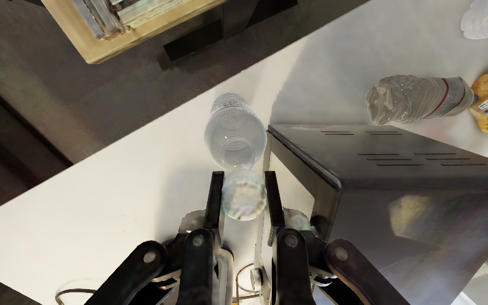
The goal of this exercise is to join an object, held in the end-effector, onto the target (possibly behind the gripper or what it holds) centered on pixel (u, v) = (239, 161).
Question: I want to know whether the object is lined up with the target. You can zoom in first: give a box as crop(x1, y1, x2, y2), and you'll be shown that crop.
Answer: crop(200, 120, 300, 220)
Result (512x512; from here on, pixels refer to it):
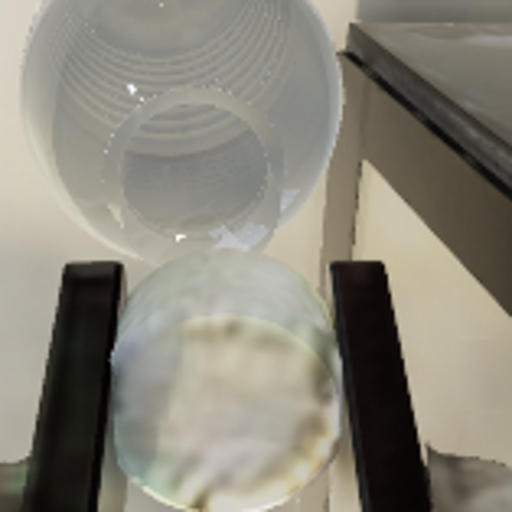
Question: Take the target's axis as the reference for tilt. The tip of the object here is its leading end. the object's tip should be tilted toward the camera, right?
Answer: yes
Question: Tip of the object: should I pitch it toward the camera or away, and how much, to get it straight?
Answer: Toward, 7°
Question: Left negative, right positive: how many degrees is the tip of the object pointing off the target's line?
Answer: 4°
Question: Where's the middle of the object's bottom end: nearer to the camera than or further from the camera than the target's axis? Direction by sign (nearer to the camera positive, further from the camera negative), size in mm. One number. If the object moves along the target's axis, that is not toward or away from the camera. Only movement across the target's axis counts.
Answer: -2.0
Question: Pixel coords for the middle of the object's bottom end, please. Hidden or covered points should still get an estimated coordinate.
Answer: (224, 352)
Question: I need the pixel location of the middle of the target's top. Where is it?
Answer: (201, 211)
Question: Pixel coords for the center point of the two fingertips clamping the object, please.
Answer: (224, 315)
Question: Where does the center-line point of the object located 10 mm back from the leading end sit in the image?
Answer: (225, 397)
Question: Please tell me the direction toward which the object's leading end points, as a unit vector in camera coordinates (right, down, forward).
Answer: [-0.01, -0.30, 0.95]
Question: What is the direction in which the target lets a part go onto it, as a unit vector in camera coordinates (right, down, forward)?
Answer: [-0.10, -0.40, 0.91]
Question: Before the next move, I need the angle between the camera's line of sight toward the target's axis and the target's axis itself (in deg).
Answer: 27
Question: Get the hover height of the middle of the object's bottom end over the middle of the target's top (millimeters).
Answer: 33.9
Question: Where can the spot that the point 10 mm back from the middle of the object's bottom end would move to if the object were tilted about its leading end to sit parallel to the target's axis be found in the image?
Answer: (233, 405)
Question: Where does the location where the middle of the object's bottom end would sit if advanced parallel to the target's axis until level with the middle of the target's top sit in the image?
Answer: (201, 223)
